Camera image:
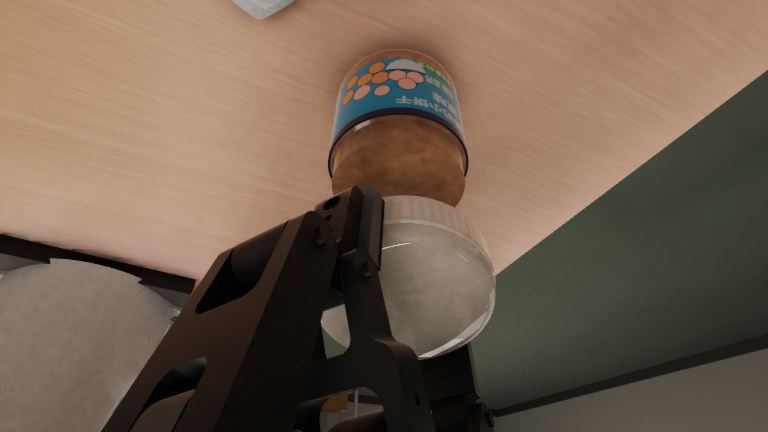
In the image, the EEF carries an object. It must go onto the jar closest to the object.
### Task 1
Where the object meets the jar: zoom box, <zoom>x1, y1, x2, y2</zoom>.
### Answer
<zoom>220, 50, 550, 380</zoom>
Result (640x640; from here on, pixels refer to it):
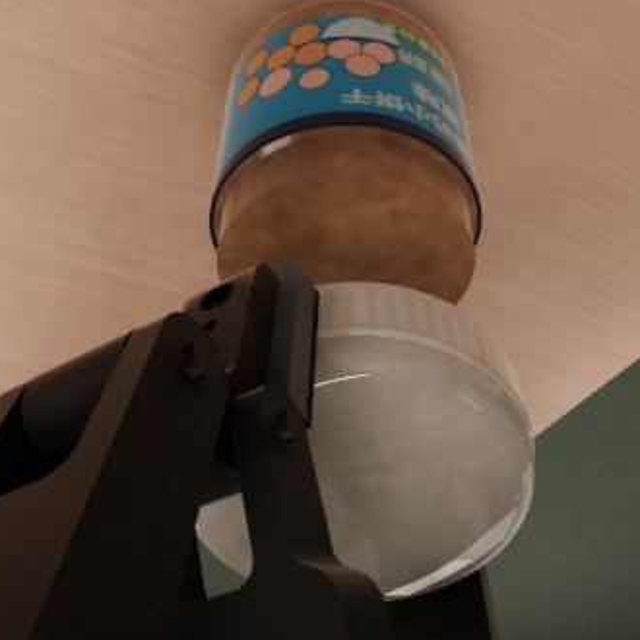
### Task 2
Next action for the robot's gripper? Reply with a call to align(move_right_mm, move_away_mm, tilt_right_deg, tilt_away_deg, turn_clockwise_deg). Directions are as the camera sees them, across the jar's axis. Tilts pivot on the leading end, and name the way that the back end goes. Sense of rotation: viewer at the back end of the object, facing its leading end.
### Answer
align(-1.2, -4.5, 0, 16, 0)
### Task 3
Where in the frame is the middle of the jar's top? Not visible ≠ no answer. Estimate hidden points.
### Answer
(345, 272)
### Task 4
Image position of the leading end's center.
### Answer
(352, 417)
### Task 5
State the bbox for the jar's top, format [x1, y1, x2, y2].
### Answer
[216, 173, 475, 347]
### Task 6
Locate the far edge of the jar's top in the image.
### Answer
(346, 348)
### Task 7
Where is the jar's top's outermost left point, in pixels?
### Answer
(216, 275)
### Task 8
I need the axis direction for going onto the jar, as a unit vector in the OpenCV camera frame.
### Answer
[0.01, -0.79, 0.61]
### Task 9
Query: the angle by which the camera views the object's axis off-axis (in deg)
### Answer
43.6
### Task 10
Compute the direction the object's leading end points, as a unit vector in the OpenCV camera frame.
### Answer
[0.02, -0.59, 0.81]
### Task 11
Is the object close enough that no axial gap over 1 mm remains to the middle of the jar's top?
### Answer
no
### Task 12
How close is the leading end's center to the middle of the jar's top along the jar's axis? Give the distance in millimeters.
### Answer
37.6 mm
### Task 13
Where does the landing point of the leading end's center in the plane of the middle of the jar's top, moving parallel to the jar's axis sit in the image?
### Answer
(350, 284)
